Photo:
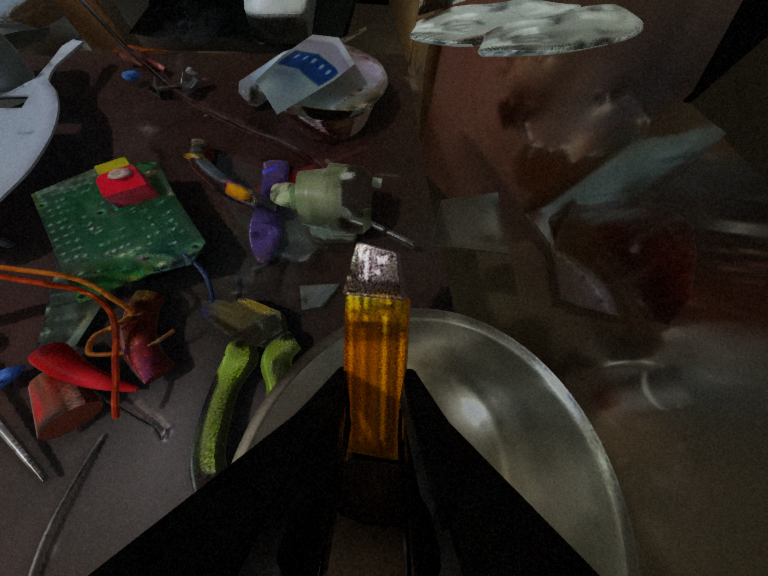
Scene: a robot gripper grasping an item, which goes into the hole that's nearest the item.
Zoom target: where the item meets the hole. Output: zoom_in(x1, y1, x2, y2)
zoom_in(290, 190, 620, 520)
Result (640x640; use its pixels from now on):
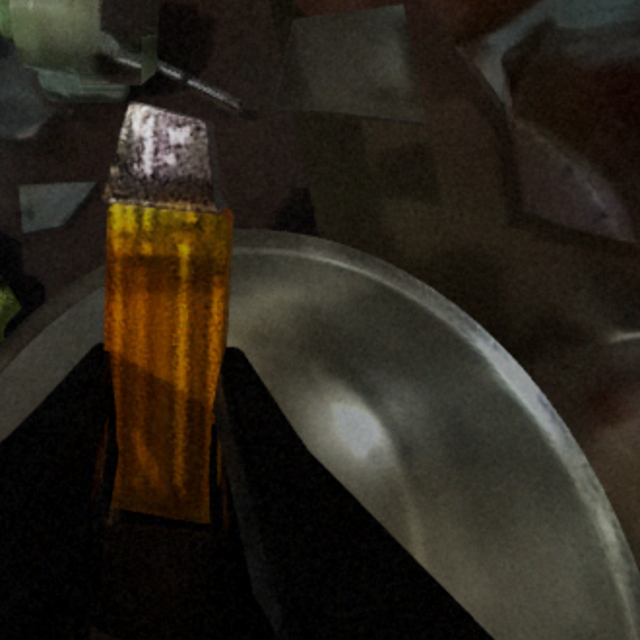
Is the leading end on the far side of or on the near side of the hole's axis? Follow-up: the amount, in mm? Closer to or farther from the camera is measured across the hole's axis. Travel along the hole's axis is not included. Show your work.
Leading end at [158, 498], hole at [176, 504]
Gap along the axis ≈ 4.7 mm
Pushed straight in, it lands at [157, 518]
Its miss has a component of 16.1 px to the near side
Scale that way ≈ 3.53 px/mm
Offset = 16.1 / 3.53 = 4.6 mm
So: 4.6 mm to the near side
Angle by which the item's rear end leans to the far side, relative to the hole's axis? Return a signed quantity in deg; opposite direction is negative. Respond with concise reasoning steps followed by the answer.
If it were straight, the item would be seen about 52° from end-on
It's seen about 49° from end-on
Its rear end leans 52 - 49 = 3° to the near side, so its leading end points to the far side
So: -3
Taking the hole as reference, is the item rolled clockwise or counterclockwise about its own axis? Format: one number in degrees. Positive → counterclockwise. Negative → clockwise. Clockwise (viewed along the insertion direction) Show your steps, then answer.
Across its leading end, its midline runs from [109, 486] to [210, 509]
Matched to the hole, that would run from [107, 492] to [211, 503]
So it's rolled about 8° clockwise
So: -8
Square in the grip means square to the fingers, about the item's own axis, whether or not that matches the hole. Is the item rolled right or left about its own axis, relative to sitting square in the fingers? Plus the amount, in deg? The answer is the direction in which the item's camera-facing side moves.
11° left
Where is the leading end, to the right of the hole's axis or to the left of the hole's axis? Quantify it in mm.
4.0 mm left
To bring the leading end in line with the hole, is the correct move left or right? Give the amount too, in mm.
4.0 mm right
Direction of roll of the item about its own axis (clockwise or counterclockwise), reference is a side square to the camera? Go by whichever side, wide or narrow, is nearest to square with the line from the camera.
Clockwise
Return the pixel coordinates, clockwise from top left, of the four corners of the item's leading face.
[117, 469], [213, 490], [206, 531], [100, 505]
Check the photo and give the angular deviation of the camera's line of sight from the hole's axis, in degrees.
52
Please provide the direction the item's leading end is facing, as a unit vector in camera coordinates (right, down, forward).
[-0.08, 0.99, 0.11]
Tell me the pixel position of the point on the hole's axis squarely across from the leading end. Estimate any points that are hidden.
[178, 484]
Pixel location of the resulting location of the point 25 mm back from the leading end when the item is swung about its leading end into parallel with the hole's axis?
[167, 384]
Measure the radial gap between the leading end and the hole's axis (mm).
6.1
